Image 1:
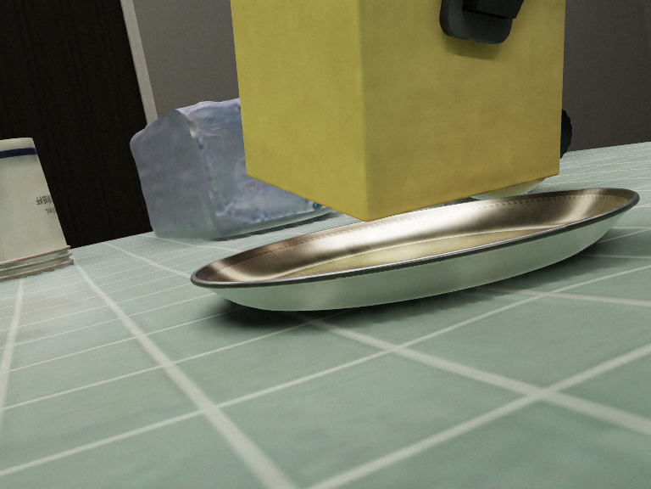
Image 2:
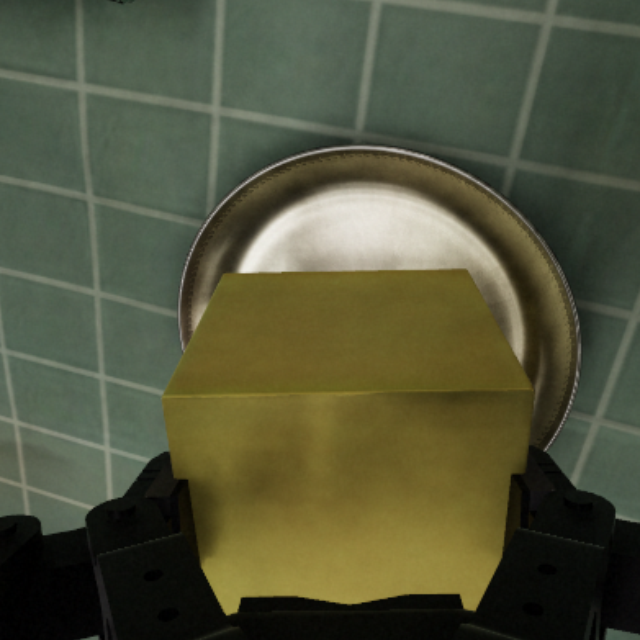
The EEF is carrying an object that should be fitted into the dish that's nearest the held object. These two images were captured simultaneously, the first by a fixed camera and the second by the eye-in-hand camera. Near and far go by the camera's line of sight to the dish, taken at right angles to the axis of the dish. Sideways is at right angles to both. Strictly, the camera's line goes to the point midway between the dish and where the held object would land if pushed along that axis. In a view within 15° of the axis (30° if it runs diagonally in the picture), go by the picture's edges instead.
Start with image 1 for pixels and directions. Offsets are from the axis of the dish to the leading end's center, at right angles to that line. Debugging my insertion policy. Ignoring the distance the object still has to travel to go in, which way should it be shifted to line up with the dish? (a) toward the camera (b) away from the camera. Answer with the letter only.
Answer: a
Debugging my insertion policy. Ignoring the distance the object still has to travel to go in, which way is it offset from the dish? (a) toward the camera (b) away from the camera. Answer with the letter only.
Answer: b
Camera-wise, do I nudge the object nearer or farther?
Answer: nearer
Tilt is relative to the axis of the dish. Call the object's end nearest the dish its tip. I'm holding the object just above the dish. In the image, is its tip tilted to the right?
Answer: No
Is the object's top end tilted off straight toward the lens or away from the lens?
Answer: Toward the lens, 12 degrees.
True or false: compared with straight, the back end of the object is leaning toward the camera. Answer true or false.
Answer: true
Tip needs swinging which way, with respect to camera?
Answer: Toward the camera.
